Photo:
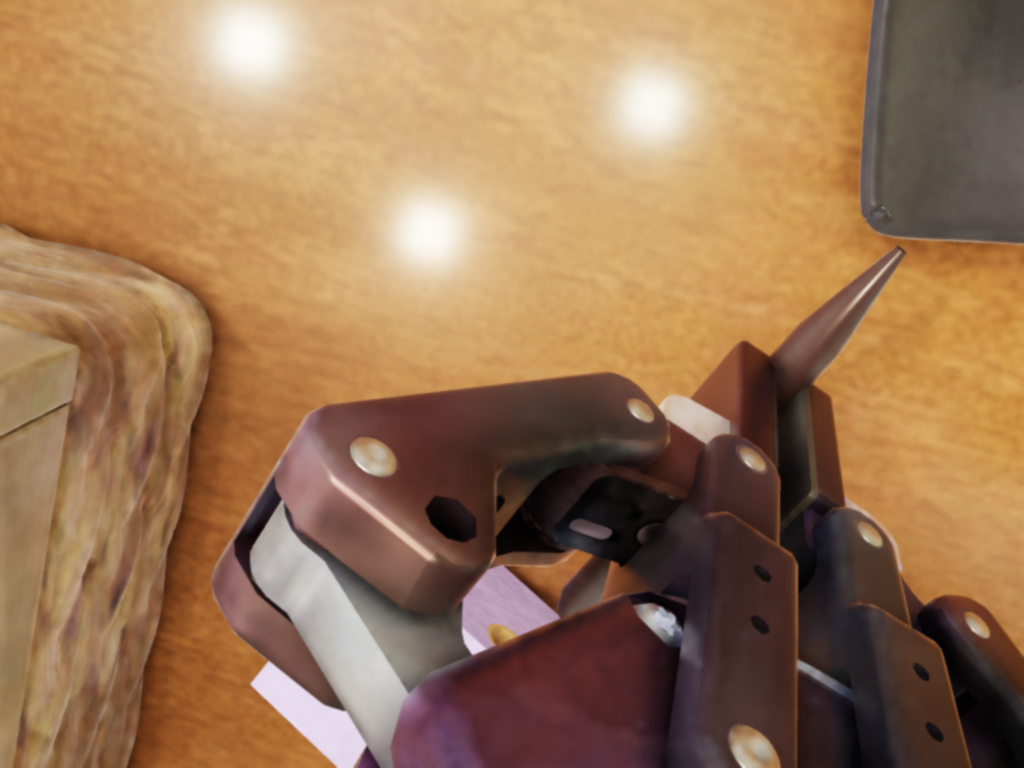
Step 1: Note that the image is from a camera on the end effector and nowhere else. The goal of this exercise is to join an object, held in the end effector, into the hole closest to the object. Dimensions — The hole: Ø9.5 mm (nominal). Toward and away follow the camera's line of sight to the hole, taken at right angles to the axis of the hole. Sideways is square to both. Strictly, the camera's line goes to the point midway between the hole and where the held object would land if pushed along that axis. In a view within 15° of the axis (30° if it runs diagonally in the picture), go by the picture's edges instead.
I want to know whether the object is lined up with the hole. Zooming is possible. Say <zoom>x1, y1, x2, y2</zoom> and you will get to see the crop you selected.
<zoom>420, 520, 640, 740</zoom>
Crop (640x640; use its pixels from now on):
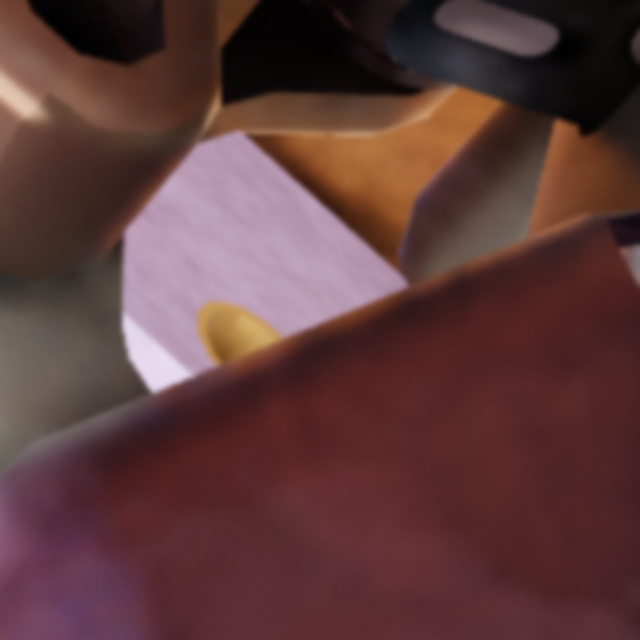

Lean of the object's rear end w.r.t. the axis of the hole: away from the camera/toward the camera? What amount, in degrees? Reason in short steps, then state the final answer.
If it were straight, the object would be seen about 66° from end-on
It's seen about 51° from end-on
Its rear end leans 66 - 51 = 15° toward the camera, so its leading end points away from the camera
Final answer: 15° toward

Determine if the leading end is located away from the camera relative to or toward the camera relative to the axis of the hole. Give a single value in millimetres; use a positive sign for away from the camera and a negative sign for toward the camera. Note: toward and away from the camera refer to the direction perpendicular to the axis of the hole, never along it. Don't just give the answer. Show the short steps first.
Leading end at [428, 273], hole at [256, 358]
Gap along the axis ≈ 16.9 mm
Pushed straight in, it lands at [287, 429]
Its miss has a component of 29.9 px toward the camera
Scale that way ≈ 6.22 px/mm
Offset = 29.9 / 6.22 = 4.8 mm
Final answer: -4.8

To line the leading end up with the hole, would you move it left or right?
left

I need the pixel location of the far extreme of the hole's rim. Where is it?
[276, 337]

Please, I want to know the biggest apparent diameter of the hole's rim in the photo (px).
127

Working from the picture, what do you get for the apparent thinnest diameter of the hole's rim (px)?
58

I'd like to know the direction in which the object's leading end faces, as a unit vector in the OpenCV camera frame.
[-0.51, 0.69, 0.52]

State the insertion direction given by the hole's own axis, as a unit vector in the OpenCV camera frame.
[-0.60, 0.75, 0.28]

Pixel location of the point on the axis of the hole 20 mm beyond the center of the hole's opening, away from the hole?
[418, 174]

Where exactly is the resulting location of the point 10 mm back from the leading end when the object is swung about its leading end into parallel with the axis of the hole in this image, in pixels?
[514, 177]

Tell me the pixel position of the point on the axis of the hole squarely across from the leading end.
[392, 204]
